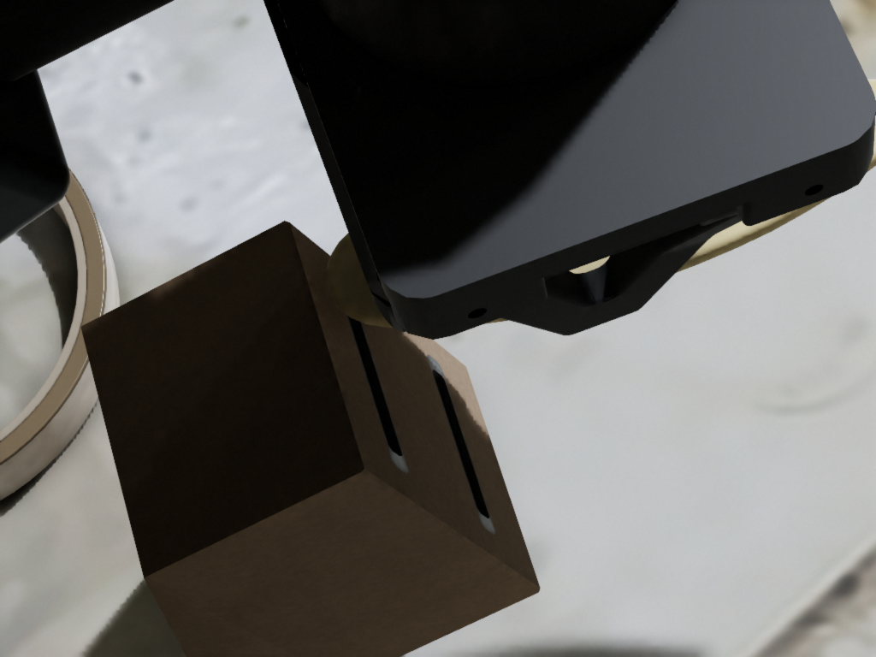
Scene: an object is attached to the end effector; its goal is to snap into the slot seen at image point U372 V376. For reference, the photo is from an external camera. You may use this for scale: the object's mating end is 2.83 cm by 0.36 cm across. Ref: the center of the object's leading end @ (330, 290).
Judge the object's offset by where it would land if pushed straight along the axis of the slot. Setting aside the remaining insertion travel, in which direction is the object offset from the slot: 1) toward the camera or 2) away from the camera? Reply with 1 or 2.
1
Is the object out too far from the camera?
No
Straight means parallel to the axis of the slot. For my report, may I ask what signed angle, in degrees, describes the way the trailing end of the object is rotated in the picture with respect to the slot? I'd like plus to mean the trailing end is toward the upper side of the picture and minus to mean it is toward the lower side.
-9°
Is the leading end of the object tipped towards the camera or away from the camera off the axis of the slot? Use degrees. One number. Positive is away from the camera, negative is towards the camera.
-19
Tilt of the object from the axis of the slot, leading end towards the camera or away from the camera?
Towards
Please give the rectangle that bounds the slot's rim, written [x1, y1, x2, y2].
[342, 296, 403, 458]
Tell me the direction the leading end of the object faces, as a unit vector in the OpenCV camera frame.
[-0.95, 0.31, -0.08]
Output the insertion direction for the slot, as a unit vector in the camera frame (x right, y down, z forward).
[-0.87, 0.43, 0.25]
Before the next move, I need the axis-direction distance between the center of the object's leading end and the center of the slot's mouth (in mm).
3 mm
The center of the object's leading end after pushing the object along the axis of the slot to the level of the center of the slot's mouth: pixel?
(316, 297)
